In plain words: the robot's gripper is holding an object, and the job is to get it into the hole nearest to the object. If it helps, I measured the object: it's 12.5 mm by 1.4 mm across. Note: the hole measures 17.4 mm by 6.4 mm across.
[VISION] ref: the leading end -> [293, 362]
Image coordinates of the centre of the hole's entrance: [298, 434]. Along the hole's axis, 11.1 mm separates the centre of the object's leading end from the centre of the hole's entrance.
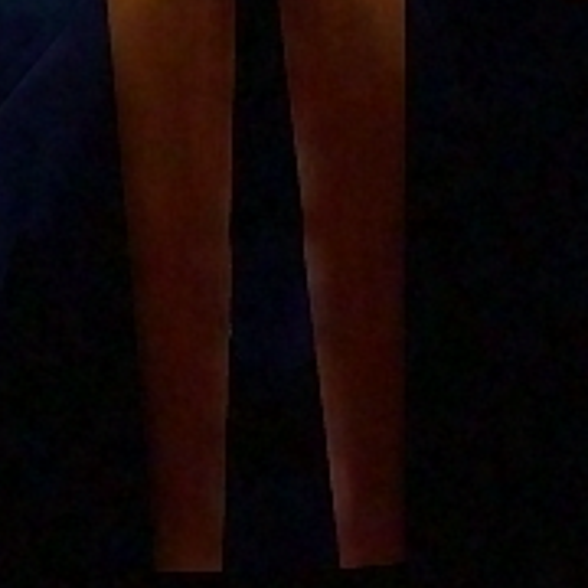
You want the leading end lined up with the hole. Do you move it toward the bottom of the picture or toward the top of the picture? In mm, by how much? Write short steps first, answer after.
Leading end at [293, 362], hole at [298, 434]
Gap along the axis ≈ 11.1 mm
Pushed straight in, it lands at [292, 380]
Its miss has a component of 53.8 px toward the top of the picture
Scale that way ≈ 10.95 px/mm
Offset = 53.8 / 10.95 = 4.9 mm
Final answer: 4.9 mm down

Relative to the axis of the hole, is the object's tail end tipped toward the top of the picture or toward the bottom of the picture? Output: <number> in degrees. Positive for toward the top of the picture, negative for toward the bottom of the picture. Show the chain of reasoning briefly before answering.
Leading end at [293, 362]
30 mm back along its center line: [285, 137]
If it were straight, that would be at [293, 297]
The difference has a component of 169.5 px toward the top of the picture
At about 12.43 px/mm, that's 169.5 / 12.43 = 13.6 mm
Its tail end leans asin(13.6 / 30) = 27° that way, so its leading end points toward the bottom of the picture
Final answer: 27

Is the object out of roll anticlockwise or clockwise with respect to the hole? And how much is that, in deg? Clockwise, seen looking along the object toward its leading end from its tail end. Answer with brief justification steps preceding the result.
Across its leading end, its midline runs from [254, 372] to [330, 351]
Matched to the hole, that would run from [253, 363] to [332, 360]
So it's rolled about 14° anticlockwise
Final answer: 14° anticlockwise
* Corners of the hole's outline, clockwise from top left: [215, 401], [378, 396], [384, 467], [216, 473]
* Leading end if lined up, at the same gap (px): [299, 419]
